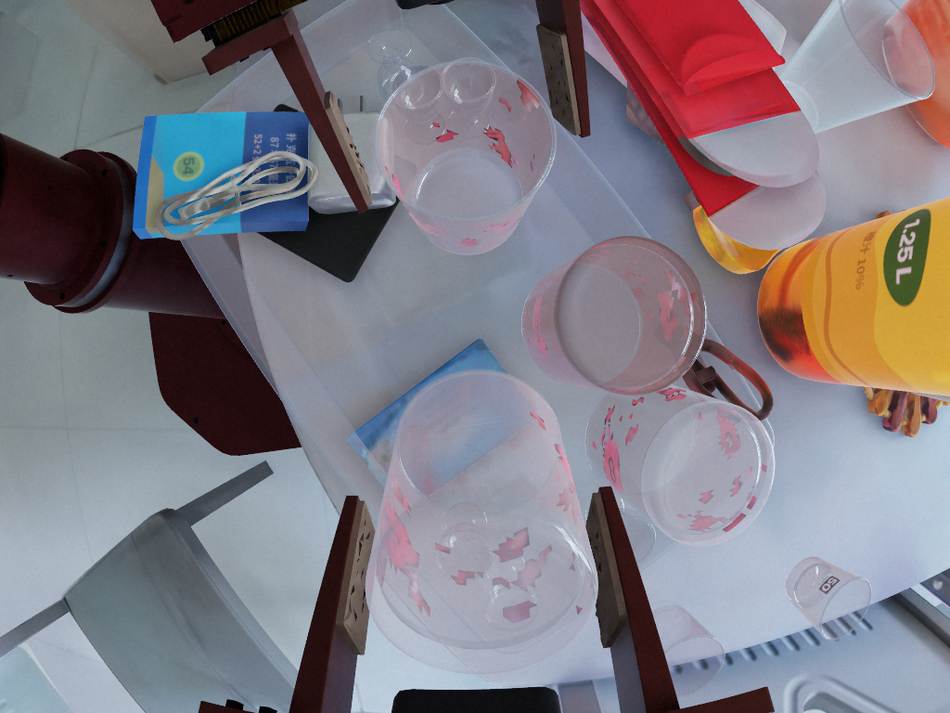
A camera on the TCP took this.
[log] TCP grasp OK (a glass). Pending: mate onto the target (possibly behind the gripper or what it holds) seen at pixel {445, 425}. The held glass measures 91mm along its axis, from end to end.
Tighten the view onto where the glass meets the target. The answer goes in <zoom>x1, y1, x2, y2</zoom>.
<zoom>190, 213, 690, 713</zoom>
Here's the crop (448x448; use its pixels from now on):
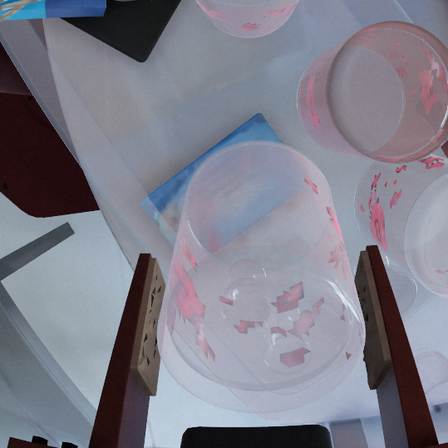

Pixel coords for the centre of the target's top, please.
(228, 190)

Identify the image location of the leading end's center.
(258, 210)

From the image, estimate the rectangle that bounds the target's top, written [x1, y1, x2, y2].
[146, 110, 313, 264]

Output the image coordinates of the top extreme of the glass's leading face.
(258, 139)

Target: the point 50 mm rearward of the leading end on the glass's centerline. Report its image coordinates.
(260, 273)

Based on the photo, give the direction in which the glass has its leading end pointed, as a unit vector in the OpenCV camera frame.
[-0.01, -0.27, 0.96]

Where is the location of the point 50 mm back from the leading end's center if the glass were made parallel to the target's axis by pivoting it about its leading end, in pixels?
(259, 240)

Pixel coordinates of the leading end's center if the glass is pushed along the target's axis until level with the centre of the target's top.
(257, 189)

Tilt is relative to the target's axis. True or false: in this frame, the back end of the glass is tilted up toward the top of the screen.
False

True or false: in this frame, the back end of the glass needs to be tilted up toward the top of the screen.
True

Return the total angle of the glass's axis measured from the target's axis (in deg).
15°
